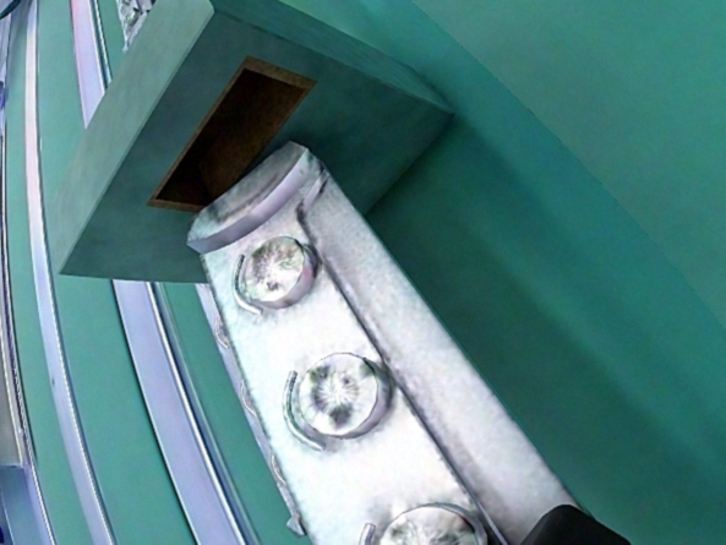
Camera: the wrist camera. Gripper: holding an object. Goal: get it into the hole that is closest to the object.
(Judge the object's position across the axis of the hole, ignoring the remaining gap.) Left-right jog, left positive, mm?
0.7 mm

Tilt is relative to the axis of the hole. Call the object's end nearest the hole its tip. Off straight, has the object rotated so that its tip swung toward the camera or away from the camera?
Away from the camera

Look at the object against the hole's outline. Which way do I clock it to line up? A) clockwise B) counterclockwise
B

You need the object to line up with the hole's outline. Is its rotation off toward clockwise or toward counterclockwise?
It's off toward clockwise.

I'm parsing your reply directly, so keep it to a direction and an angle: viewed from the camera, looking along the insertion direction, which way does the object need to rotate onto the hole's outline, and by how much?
counterclockwise 23°

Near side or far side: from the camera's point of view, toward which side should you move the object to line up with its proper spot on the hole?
Near side

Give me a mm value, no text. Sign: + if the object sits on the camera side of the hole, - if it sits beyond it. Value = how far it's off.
-15.0

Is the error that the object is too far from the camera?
Yes
